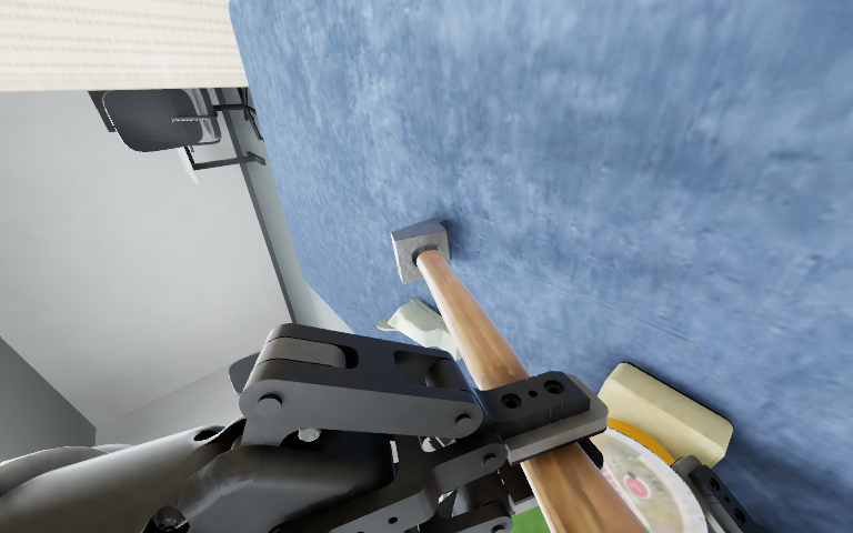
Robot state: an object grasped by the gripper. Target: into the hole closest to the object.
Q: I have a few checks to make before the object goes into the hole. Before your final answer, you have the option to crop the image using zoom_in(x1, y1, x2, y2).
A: zoom_in(350, 200, 470, 320)
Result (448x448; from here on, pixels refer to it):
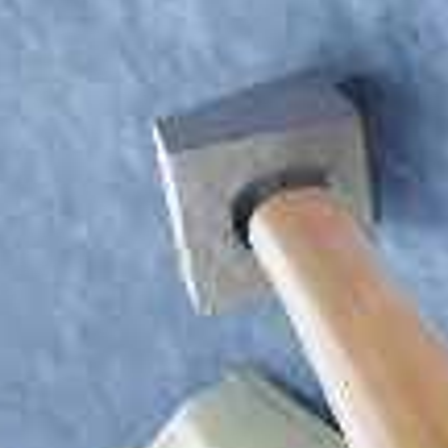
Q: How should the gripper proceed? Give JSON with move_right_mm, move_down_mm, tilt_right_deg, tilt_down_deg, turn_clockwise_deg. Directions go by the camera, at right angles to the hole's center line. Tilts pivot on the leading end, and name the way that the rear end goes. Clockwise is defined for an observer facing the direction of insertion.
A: {"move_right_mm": 1.2, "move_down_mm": 2.3, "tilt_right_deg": 2, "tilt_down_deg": 1, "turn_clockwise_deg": 0}
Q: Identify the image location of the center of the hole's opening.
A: x=287, y=211
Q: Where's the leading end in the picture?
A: x=297, y=223
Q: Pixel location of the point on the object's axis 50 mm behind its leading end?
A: x=340, y=294
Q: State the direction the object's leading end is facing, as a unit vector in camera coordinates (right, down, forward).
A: [-0.18, -0.34, 0.92]
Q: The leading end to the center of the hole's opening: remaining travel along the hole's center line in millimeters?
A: Unclear at this size: probably 5 to 37 mm. A closer look would settle it.
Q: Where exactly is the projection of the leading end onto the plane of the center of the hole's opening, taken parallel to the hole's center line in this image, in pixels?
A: x=283, y=203
